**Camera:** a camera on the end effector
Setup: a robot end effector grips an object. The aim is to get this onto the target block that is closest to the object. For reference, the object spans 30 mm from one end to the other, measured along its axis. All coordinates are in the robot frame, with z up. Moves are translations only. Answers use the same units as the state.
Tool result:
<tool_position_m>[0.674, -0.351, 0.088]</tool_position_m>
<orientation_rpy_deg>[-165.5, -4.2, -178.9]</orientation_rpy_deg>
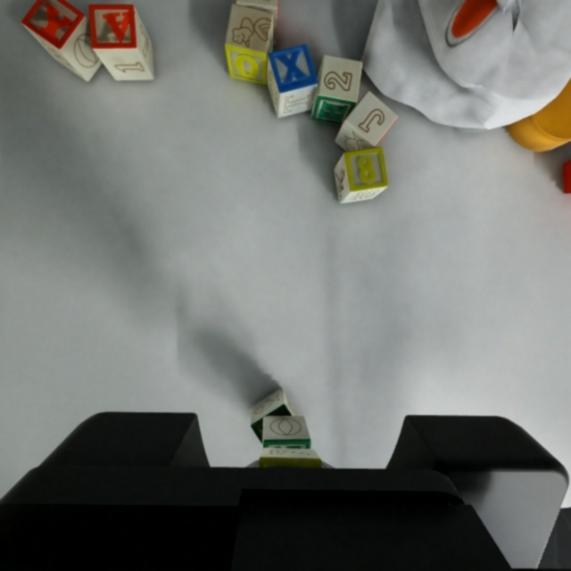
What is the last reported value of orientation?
[-165.5, -4.2, -178.9]
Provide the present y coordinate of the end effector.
-0.351
